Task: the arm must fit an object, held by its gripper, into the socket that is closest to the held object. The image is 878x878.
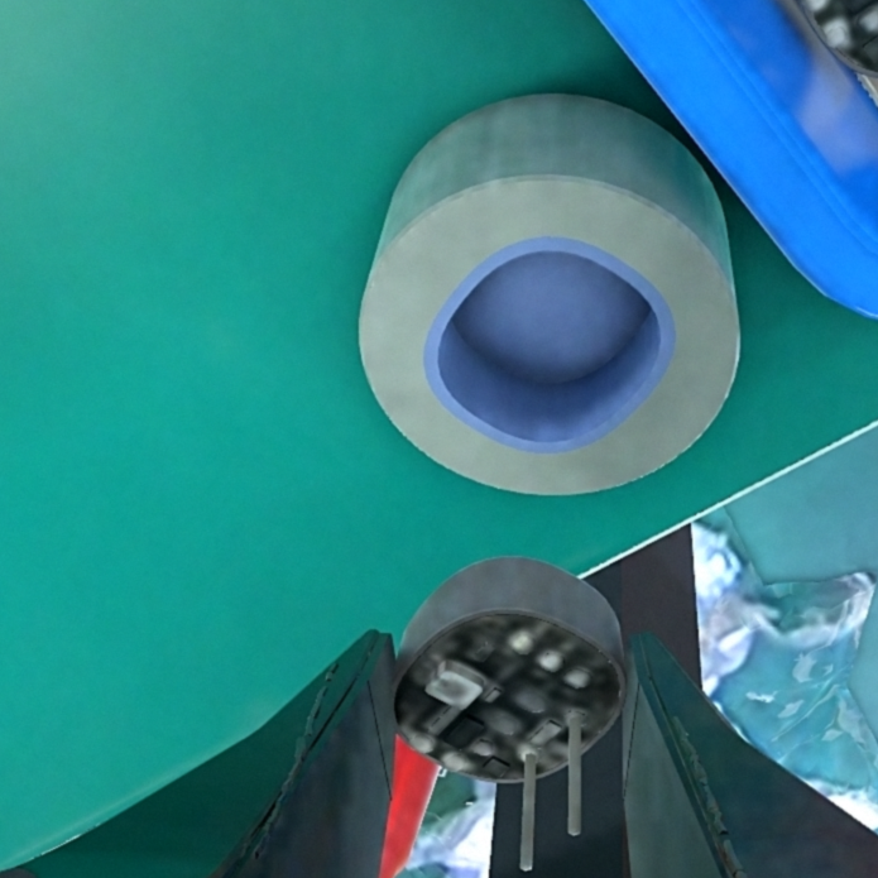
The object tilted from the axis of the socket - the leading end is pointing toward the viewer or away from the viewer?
Away

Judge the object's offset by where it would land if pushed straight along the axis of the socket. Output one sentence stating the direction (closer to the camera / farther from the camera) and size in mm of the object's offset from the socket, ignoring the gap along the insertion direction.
The object is 19 mm farther from the camera.

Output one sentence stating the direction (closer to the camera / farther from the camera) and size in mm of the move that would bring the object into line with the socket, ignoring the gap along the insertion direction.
Move it 19 mm closer to the camera.

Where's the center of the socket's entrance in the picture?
(547, 351)

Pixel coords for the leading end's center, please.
(509, 638)

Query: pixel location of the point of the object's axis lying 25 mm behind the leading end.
(498, 804)

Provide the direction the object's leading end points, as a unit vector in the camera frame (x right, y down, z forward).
[0.04, -0.58, 0.81]

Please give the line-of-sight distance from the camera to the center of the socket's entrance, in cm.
17.1 cm

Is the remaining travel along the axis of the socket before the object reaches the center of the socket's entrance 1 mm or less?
No

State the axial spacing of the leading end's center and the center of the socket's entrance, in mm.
33 mm

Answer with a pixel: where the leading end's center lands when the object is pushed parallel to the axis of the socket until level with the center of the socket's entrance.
(525, 465)
